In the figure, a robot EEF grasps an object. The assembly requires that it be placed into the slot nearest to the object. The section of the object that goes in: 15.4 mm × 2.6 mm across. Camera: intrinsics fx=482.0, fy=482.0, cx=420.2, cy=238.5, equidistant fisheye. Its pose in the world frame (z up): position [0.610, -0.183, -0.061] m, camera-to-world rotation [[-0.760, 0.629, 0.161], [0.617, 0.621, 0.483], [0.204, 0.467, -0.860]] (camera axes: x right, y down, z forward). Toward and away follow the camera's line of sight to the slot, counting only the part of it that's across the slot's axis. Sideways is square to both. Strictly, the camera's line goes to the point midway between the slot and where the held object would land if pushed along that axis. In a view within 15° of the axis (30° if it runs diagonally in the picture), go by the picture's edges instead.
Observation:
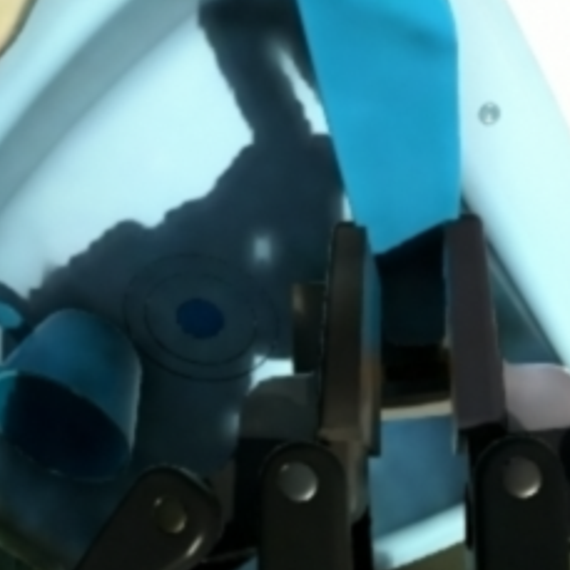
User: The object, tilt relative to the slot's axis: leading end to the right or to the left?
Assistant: right

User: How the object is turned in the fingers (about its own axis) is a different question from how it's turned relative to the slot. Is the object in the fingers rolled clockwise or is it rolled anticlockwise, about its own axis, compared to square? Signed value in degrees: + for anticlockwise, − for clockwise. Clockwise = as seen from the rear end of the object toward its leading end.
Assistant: +1

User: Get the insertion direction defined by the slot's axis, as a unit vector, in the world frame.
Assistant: [0.60, 0.63, -0.50]

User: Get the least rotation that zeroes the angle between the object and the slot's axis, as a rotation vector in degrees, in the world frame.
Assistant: [-6, -2, -11]

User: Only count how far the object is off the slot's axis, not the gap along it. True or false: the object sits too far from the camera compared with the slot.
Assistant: True

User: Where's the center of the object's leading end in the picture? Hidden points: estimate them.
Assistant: (417, 341)

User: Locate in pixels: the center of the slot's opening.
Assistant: (416, 371)

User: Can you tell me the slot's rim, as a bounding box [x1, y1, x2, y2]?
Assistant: [383, 361, 449, 382]

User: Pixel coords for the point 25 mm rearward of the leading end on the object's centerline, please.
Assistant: (410, 300)

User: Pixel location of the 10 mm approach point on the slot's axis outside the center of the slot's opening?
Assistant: (423, 360)

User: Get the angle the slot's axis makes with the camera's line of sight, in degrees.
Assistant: 19

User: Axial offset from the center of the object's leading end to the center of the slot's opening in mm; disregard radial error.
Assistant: 2.4 mm

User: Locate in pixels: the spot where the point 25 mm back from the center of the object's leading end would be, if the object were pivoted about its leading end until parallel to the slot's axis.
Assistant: (435, 302)

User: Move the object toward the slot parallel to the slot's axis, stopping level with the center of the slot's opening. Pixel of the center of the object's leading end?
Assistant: (415, 344)

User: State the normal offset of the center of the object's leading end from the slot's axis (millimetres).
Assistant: 7.7

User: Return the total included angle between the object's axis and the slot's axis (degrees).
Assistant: 13
